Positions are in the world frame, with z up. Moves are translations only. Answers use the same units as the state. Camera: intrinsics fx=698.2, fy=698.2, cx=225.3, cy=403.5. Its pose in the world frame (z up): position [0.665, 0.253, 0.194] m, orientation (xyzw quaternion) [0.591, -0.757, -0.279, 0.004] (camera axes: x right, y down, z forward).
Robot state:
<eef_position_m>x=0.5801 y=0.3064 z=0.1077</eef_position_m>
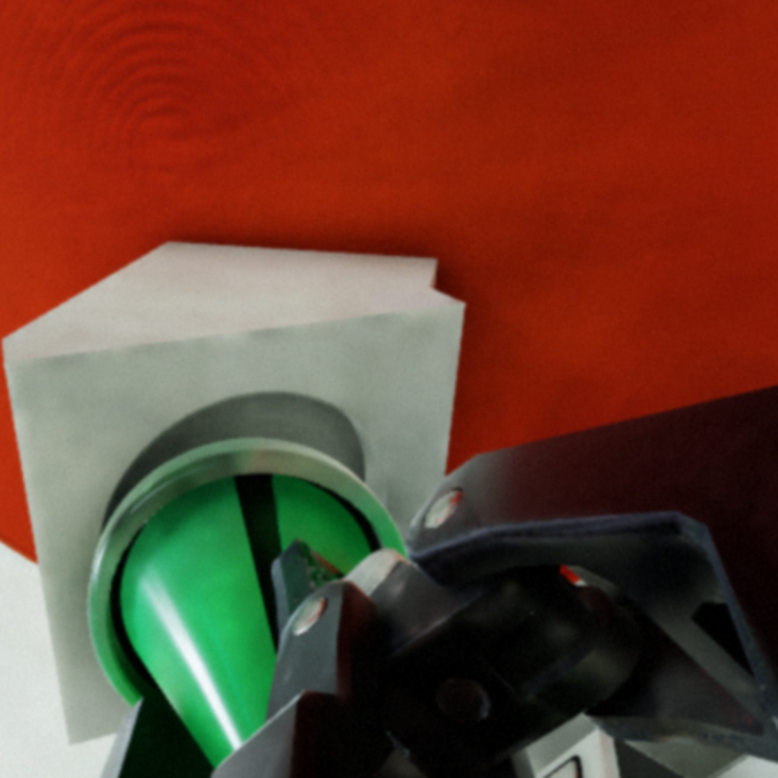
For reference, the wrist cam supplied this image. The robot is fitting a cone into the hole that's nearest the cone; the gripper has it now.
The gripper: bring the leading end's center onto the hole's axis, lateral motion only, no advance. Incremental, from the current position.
x=0.0061 y=-0.0054 z=-0.0028
